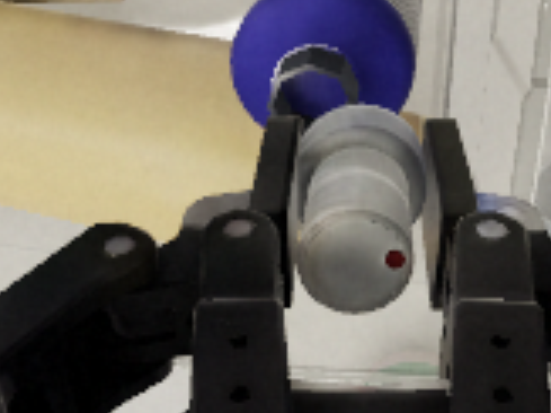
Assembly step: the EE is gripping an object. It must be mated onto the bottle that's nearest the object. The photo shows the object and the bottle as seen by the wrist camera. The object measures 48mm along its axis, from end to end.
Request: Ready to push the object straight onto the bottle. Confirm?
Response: Not yet. Tilt the object's tail end 13° farther from the camera, pivoting on its leading end. Shift the object 13 mm left and 2 mm farther from the camera. Then push it straight on.
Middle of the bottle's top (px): (311, 105)
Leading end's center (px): (360, 166)
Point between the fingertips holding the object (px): (360, 156)
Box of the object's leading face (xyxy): [295, 103, 424, 225]
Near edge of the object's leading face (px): (369, 104)
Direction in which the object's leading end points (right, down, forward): [0.04, -0.16, 0.99]
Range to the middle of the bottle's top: 19.6 cm
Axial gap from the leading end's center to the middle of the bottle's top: 30 mm
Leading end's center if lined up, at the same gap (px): (298, 166)
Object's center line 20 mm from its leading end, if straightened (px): (355, 219)
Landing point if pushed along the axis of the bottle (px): (365, 104)
